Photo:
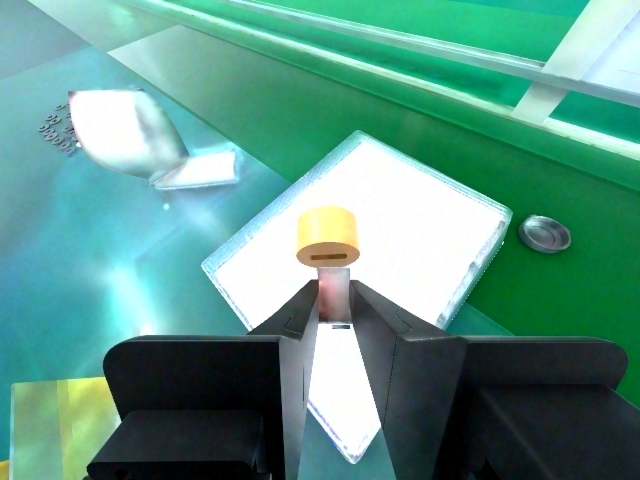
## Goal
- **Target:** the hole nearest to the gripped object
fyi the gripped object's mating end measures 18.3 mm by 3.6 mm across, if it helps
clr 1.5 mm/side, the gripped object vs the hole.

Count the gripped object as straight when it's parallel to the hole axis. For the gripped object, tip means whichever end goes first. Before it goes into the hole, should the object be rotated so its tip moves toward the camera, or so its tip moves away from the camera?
It should be rotated so its tip moves away from the camera.
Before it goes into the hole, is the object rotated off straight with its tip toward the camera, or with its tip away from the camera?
It's rotated with its tip toward the camera.
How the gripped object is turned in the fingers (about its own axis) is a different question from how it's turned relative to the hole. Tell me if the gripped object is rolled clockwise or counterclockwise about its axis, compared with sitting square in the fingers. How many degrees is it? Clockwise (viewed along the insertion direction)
Counterclockwise, 2°
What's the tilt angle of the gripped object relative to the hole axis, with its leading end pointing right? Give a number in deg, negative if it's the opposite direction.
1
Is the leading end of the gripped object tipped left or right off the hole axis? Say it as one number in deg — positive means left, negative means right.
-1
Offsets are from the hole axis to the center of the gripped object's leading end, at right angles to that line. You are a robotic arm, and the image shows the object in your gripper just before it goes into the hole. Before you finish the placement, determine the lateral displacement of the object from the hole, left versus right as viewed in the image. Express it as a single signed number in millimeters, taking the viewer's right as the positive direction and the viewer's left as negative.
+2.4 mm
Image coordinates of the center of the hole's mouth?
(327,257)
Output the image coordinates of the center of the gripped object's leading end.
(332,268)
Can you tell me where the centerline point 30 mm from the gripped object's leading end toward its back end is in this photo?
(334,327)
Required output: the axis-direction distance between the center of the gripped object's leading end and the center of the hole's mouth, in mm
6.7 mm
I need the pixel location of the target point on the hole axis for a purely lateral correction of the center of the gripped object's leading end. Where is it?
(328,268)
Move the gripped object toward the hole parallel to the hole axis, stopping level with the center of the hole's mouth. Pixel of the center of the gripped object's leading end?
(332,256)
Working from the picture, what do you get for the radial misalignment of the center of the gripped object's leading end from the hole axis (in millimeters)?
2.4 mm
